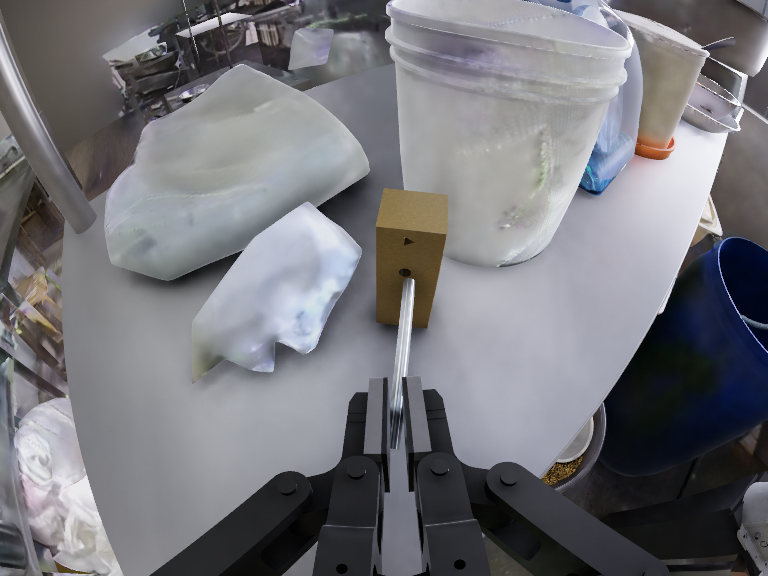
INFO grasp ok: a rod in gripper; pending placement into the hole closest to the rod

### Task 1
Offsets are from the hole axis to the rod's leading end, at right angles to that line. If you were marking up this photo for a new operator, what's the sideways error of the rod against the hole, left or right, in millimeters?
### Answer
Right, 2.7 mm
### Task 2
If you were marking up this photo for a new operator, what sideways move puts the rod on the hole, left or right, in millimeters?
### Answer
Left, 2.7 mm
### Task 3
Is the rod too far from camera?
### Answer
Yes
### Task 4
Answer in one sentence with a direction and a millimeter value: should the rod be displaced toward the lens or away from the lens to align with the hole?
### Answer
It should be displaced 2.0 mm toward the lens.
